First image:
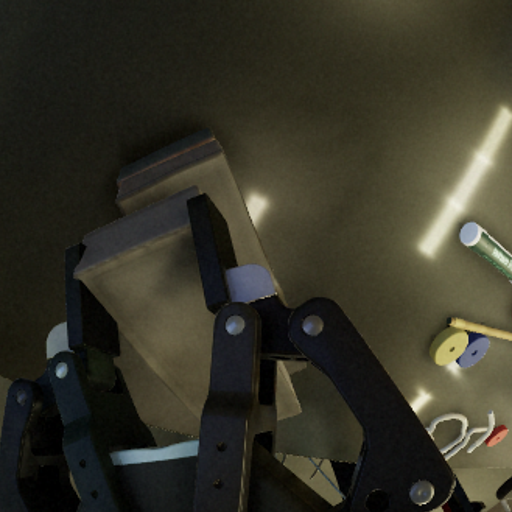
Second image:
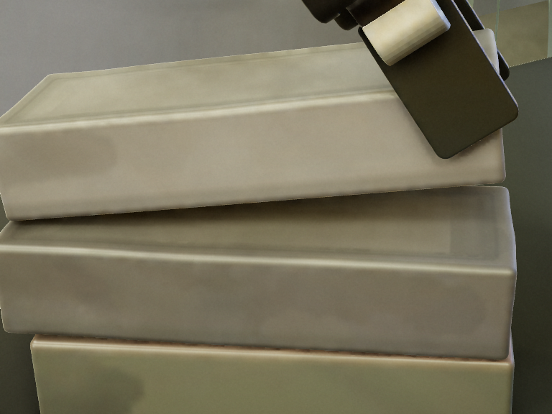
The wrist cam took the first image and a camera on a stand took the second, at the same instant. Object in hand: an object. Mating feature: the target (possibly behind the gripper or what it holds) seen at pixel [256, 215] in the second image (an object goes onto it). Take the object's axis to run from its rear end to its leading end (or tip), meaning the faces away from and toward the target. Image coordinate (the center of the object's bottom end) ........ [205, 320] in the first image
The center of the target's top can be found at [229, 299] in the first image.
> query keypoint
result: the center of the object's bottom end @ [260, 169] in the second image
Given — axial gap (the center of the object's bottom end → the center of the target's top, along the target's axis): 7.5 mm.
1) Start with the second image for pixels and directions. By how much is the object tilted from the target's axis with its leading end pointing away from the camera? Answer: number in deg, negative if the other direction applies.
-2.3
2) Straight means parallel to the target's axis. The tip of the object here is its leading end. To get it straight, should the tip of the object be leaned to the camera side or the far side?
Lean it 2.3° to the far side.
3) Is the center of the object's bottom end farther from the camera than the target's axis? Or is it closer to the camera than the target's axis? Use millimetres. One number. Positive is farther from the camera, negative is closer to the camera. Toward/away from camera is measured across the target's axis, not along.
12.8
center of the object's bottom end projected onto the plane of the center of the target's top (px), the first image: [204, 310]
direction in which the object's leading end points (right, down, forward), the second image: [0.15, 0.91, 0.39]
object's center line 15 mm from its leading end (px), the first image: [209, 344]
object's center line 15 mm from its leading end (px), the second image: [251, 116]
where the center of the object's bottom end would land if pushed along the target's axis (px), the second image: [261, 194]
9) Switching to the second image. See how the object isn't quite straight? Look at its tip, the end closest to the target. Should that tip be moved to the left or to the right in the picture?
Left
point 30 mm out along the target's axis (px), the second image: [251, 107]
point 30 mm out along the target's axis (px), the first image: [238, 341]
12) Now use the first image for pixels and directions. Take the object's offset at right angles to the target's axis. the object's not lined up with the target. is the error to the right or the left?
to the left
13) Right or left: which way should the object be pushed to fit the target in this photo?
It should be pushed to the right.
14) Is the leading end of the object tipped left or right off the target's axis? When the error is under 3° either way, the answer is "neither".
neither
